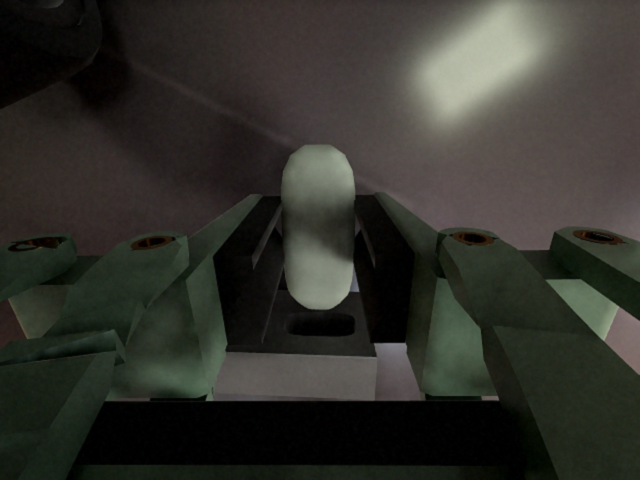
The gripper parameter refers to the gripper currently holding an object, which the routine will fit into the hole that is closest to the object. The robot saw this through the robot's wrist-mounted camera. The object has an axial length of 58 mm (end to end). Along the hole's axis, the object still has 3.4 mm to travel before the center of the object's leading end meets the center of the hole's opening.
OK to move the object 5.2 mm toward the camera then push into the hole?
Not yet. Tilt the object's rear end 6° toward the camera, pivoting on its leading end. Then make that move, and slide it straight in.
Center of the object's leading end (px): [319, 307]
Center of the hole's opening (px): [319, 323]
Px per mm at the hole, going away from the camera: 1.8
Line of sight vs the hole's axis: 52°
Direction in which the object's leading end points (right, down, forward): [0.01, 0.96, 0.28]
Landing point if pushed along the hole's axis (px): [319, 314]
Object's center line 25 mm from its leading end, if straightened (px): [318, 246]
